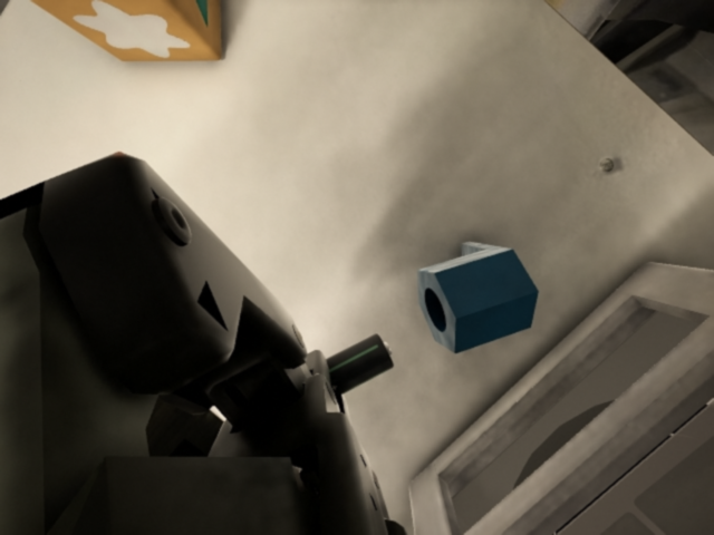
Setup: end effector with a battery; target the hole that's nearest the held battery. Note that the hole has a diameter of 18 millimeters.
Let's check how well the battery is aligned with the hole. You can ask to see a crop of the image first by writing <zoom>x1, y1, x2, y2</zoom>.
<zoom>300, 210, 530, 440</zoom>
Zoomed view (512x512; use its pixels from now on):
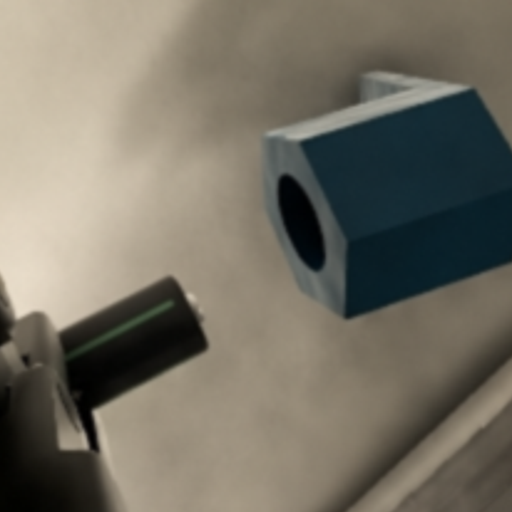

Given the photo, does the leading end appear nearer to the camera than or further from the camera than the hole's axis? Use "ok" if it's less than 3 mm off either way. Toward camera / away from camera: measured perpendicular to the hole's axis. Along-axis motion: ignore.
ok

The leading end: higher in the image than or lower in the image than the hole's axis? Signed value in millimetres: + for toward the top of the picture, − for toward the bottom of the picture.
-8.1

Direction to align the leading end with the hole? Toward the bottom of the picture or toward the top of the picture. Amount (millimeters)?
8.1 mm up

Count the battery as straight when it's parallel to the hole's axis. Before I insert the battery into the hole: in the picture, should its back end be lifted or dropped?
Lifted

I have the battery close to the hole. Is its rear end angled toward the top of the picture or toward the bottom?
Bottom

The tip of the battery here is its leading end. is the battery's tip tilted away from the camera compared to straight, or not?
no

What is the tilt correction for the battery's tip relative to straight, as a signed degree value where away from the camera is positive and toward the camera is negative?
+7.4°

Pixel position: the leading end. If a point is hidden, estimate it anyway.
(198, 306)

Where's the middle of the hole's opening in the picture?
(300, 222)

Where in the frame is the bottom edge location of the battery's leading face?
(216, 343)

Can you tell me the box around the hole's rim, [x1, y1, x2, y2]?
[277, 174, 325, 272]

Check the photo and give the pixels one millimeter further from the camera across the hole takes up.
1.9

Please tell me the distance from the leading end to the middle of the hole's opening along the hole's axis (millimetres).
22.1

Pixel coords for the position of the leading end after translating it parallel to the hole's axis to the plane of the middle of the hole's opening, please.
(316, 266)
